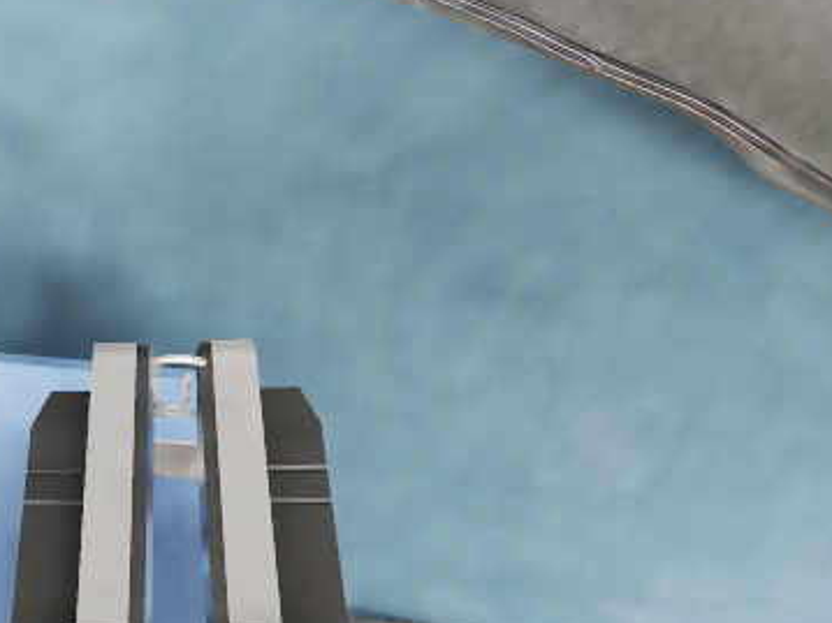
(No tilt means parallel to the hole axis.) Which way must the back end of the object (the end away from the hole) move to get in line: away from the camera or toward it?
Away from the camera

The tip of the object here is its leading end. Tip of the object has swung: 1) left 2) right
2

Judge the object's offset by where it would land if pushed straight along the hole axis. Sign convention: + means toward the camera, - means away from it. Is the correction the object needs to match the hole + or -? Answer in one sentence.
The correction is +.

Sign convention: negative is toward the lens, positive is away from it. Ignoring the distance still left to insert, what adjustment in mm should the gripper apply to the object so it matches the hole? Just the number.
-2

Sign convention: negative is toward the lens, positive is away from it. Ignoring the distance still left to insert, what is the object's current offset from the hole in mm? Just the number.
2
